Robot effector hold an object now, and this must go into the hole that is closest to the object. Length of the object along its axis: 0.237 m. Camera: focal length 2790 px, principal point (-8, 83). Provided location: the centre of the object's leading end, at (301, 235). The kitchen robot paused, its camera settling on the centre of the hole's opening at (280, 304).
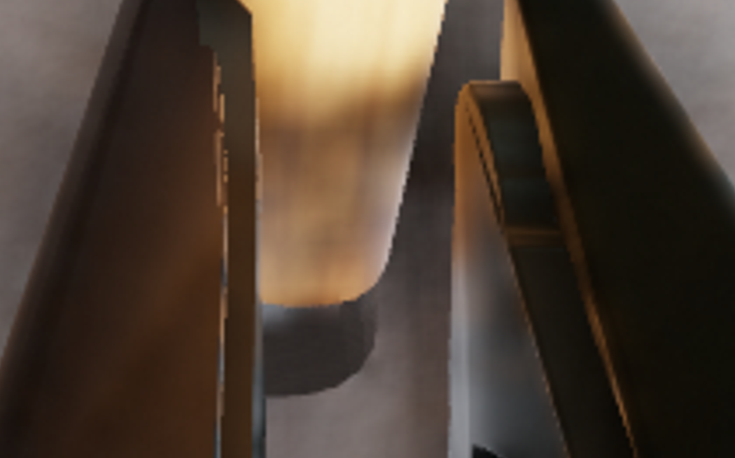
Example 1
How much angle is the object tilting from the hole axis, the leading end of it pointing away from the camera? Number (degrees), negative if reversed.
1
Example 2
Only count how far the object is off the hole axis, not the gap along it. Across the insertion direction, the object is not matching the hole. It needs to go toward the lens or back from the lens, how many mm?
Toward the lens, 2 mm.
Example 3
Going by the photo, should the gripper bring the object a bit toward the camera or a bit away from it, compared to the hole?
A bit toward the camera, 2 mm.
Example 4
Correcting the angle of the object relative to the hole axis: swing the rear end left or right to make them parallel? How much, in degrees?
5° left
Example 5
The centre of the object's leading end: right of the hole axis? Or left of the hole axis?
Right
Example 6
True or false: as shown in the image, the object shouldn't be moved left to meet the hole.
False
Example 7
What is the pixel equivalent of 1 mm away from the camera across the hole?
22.6
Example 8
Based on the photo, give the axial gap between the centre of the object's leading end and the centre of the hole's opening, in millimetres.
3
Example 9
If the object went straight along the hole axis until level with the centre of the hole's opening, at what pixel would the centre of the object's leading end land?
(305, 257)
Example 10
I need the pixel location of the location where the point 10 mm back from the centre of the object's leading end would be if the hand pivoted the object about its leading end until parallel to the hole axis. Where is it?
(286, 146)
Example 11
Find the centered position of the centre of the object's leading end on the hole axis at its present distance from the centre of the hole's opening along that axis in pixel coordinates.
(276, 283)
